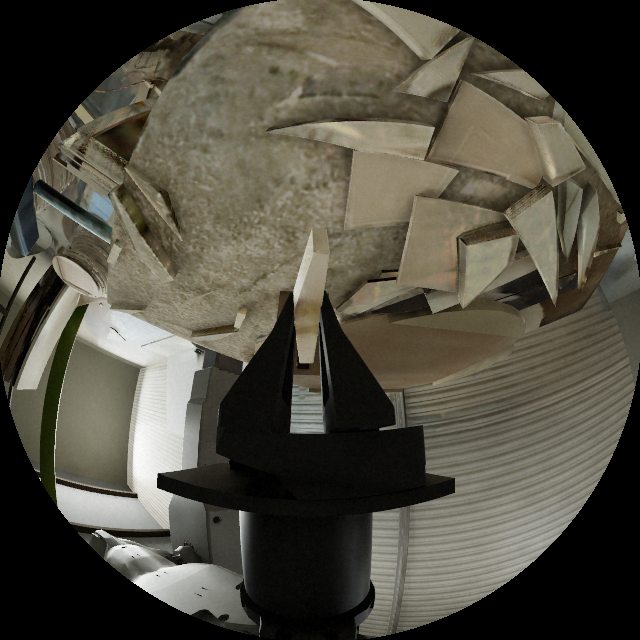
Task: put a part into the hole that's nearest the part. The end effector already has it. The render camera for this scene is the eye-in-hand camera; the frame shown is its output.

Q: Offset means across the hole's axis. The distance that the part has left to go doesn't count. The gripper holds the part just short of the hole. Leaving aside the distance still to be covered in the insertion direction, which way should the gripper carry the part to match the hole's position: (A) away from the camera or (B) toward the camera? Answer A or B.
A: A
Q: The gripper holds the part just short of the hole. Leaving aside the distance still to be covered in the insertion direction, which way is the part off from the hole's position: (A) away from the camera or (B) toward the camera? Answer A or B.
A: B
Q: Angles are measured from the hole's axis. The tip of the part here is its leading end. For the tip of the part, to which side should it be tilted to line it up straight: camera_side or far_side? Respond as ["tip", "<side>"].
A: ["tip", "far_side"]
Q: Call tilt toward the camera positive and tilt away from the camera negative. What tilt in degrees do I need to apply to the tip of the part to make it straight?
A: -2°
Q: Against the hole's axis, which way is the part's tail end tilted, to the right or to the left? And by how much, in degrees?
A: 1 degree left
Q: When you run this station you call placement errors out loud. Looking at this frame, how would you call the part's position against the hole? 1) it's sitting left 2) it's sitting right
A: 2
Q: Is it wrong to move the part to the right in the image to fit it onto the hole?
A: Yes
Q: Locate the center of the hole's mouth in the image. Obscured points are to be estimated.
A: (303, 360)
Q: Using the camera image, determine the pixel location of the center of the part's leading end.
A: (306, 354)
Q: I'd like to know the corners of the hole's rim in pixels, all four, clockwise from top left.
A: (297, 352), (310, 352), (309, 369), (296, 368)
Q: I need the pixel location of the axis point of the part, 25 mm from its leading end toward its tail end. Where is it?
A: (306, 341)
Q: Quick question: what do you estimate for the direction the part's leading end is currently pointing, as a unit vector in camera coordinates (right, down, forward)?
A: [-0.07, 0.51, 0.86]
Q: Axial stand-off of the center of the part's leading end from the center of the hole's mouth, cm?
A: Hard to tell from this far: roughly 2.50 to 4.80 cm. A closer look would settle it.
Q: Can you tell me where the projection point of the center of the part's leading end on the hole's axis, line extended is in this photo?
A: (304, 348)
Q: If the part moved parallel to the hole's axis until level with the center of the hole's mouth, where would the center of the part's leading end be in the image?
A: (305, 365)
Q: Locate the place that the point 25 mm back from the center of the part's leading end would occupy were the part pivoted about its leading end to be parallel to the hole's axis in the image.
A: (307, 342)
